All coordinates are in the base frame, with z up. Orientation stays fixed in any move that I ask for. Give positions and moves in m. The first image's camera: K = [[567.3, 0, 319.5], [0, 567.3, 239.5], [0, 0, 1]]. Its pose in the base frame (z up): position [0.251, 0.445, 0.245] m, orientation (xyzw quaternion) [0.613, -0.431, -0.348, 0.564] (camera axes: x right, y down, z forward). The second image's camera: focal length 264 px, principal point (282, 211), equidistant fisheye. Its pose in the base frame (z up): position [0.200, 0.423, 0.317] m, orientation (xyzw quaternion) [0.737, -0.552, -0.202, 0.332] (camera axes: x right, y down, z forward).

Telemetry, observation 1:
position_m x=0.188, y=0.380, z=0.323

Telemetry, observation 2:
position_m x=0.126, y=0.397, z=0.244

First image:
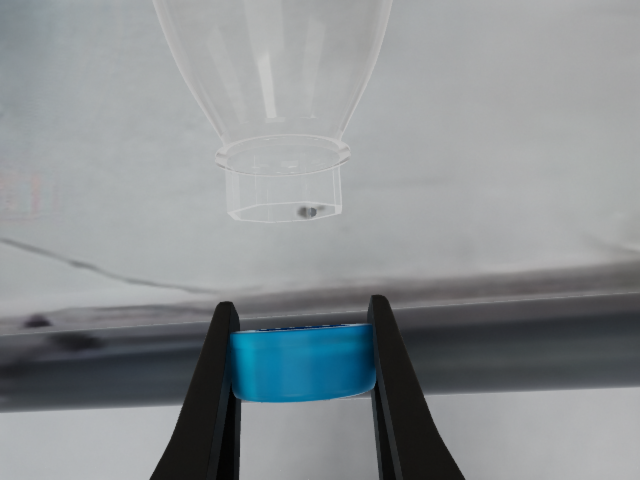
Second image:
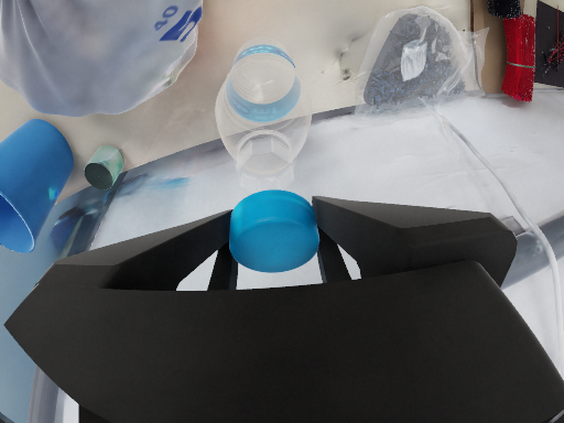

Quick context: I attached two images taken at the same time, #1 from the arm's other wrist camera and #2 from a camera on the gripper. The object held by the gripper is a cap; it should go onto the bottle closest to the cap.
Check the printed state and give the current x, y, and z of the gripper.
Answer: x=0.126, y=0.397, z=0.244
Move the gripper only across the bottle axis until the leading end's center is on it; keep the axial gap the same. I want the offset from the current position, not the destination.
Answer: x=0.002, y=0.003, z=0.000
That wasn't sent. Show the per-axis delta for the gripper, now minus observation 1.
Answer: x=-0.062, y=0.017, z=-0.079
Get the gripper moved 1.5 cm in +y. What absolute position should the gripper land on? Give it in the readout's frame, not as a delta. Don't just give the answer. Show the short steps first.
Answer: Now at x=0.126, y=0.397, z=0.244
Move by x=0.000, y=0.015, z=0.000
x: 0.126 + 0.000 = 0.126
y: 0.397 + 0.015 = 0.412
z: 0.244 + 0.000 = 0.244
=> x=0.126, y=0.412, z=0.244
